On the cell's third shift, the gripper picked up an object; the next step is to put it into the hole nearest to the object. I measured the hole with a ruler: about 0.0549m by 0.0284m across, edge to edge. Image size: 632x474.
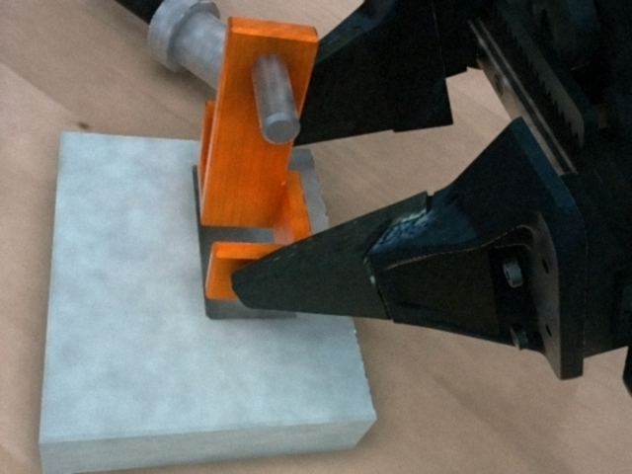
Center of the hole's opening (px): (247, 236)
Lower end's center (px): (245, 228)
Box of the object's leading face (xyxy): [197, 165, 299, 302]
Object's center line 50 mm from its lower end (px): (278, 78)
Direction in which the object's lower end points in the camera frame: [-0.22, 0.67, 0.70]
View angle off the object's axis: 44.4°
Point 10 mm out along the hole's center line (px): (254, 214)
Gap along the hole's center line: 0.52 cm
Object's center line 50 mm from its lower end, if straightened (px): (287, 89)
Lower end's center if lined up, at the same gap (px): (251, 225)
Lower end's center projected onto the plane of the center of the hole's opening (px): (242, 239)
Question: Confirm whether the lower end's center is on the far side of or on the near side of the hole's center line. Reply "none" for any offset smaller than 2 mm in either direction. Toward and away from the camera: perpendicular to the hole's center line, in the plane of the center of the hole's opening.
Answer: none
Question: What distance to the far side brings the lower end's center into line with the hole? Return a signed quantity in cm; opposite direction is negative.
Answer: 0.16
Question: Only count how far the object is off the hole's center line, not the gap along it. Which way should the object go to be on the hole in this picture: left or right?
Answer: right
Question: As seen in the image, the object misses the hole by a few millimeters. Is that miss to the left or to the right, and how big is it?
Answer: To the left, 1.2 mm
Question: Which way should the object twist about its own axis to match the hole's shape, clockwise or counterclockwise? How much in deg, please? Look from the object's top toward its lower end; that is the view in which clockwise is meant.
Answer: Counterclockwise, 2.3°
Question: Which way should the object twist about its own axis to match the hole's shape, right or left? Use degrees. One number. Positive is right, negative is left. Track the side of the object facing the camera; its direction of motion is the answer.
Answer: 2.3
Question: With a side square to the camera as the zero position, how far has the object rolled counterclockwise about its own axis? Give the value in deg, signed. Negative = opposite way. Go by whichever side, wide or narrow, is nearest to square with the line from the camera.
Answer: 13.9
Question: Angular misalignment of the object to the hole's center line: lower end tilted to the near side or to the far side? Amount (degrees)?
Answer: Near side, 3.9°
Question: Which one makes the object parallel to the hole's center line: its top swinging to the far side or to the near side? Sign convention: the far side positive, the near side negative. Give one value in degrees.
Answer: -3.9
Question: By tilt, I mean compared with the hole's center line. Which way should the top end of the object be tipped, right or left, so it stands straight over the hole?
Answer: It should be tipped right.
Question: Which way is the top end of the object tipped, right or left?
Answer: It's tipped left.
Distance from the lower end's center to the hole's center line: 0.20 cm
